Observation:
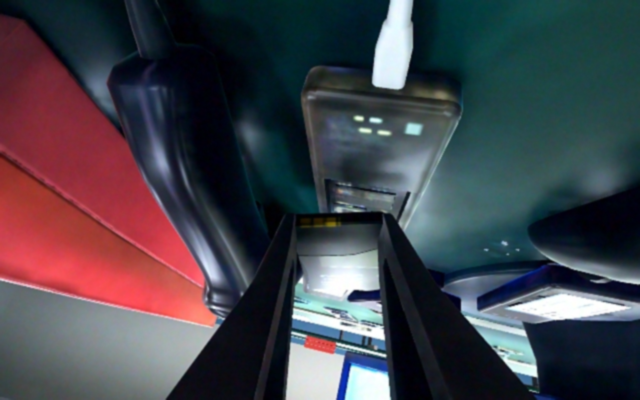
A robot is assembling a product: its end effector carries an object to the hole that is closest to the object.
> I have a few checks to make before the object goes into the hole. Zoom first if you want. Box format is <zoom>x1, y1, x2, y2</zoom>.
<zoom>240, 60, 490, 310</zoom>
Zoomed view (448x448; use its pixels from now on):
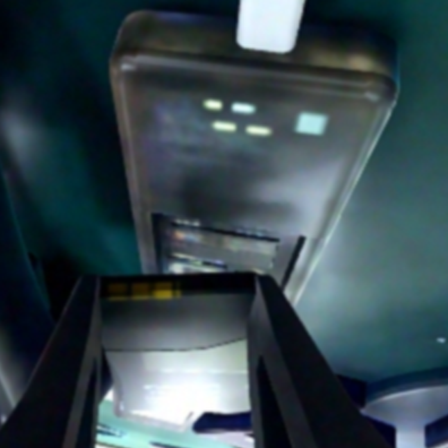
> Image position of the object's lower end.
(177, 336)
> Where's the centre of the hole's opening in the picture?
(219, 274)
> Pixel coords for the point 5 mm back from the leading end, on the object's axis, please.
(177, 355)
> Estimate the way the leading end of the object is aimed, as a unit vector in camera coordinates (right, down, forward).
[0.02, -0.78, 0.63]
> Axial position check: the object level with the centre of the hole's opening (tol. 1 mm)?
No
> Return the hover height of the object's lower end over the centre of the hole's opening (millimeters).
24 mm
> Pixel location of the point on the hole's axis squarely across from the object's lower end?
(205, 357)
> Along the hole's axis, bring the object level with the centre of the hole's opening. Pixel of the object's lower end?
(194, 249)
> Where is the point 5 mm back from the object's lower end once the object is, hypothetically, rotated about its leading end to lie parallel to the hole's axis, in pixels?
(173, 356)
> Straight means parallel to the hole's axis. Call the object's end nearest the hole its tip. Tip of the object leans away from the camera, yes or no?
Yes
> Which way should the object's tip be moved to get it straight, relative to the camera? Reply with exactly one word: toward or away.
toward
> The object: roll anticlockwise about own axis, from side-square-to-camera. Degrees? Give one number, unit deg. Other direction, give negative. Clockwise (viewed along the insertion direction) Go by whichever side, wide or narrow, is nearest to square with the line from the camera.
1.0
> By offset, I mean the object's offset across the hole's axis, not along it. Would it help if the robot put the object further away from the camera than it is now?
Yes
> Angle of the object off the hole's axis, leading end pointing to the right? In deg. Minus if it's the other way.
-11.4
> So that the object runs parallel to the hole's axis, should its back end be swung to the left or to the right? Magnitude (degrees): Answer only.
Left, 11.4 degrees
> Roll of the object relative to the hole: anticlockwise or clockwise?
Anticlockwise
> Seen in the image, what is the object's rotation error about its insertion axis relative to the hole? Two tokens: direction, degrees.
anticlockwise 1.8
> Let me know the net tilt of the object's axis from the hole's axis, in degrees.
16.6 degrees
